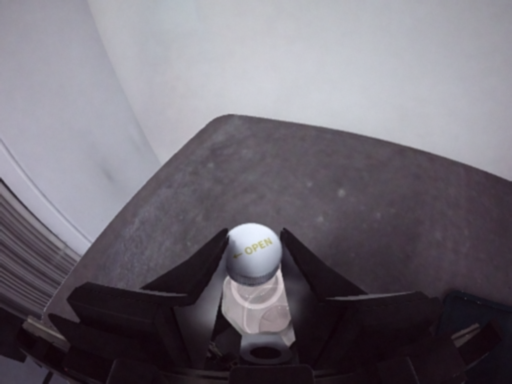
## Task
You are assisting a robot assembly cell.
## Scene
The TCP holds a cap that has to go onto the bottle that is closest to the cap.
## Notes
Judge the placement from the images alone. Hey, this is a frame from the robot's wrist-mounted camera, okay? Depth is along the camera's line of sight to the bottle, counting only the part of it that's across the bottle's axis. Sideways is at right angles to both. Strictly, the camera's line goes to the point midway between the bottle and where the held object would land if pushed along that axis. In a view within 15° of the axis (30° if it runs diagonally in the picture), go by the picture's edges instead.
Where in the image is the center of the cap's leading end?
(251, 260)
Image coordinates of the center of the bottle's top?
(252, 275)
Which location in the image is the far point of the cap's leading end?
(240, 237)
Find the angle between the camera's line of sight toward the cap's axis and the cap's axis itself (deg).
23°
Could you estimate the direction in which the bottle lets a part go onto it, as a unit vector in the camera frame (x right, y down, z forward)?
[0.18, 0.66, 0.73]
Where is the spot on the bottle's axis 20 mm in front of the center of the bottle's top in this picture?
(244, 259)
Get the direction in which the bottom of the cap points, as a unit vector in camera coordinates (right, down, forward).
[-0.05, 0.64, 0.77]
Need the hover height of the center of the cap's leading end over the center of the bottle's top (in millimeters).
4 mm
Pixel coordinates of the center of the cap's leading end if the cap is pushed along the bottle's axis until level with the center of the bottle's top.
(252, 263)
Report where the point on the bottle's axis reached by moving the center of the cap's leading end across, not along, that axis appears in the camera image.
(251, 272)
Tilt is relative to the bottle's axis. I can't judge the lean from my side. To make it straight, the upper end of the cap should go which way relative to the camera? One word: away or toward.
away
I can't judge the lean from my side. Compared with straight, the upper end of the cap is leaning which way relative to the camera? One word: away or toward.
toward
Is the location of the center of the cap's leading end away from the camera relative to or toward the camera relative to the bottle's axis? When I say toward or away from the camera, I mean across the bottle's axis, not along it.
away
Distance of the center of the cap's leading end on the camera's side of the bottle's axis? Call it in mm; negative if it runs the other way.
-6
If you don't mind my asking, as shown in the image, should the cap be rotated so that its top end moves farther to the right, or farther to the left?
Its top end should move 11° farther to the left.
